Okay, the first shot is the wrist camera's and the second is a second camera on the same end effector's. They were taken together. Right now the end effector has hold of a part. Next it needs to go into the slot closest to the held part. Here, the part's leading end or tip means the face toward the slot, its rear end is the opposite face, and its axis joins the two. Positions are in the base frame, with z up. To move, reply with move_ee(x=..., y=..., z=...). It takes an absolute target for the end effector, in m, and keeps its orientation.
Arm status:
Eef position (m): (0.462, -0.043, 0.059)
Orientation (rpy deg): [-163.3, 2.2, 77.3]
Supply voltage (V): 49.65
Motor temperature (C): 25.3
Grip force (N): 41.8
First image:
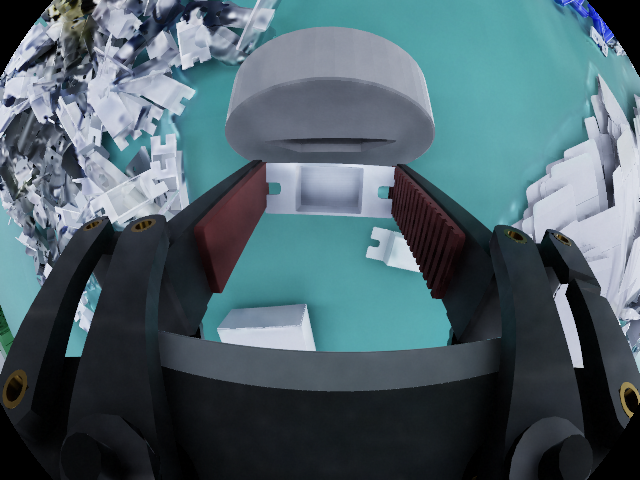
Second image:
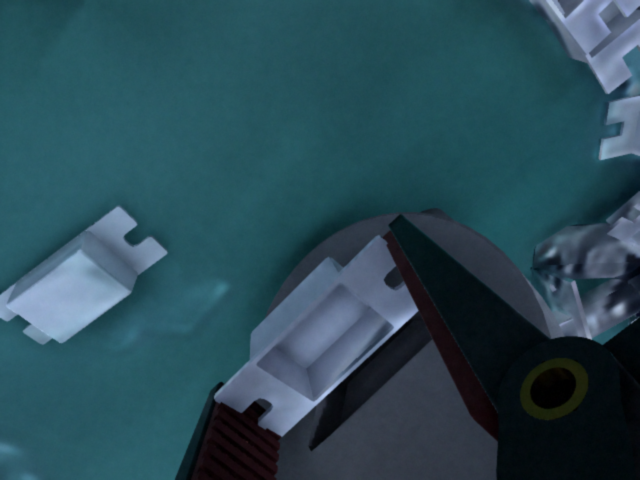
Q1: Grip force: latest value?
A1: 41.8 N

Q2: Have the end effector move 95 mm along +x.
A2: move_ee(x=0.557, y=-0.043, z=0.059)
